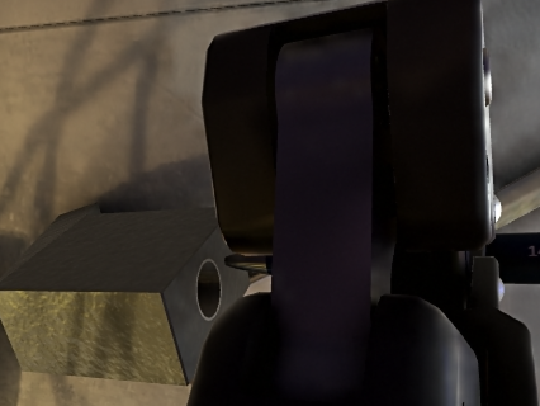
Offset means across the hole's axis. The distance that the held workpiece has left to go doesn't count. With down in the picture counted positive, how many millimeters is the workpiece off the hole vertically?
-8.4 mm
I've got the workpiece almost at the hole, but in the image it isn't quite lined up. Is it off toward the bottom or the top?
top
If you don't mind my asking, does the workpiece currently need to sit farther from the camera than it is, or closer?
closer
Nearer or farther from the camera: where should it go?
nearer
